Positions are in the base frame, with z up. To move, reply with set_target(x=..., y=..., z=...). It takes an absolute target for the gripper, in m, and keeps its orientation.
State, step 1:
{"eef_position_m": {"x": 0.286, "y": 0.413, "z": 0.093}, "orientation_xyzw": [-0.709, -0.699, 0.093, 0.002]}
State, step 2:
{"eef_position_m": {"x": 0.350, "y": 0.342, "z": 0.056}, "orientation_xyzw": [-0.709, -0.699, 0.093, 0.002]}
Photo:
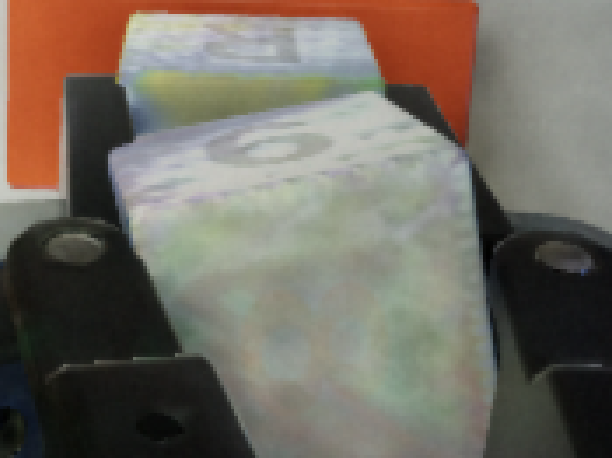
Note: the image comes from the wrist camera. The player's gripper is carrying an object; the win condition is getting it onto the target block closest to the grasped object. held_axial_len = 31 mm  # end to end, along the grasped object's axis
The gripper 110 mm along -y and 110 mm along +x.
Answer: set_target(x=0.460, y=0.232, z=0.056)
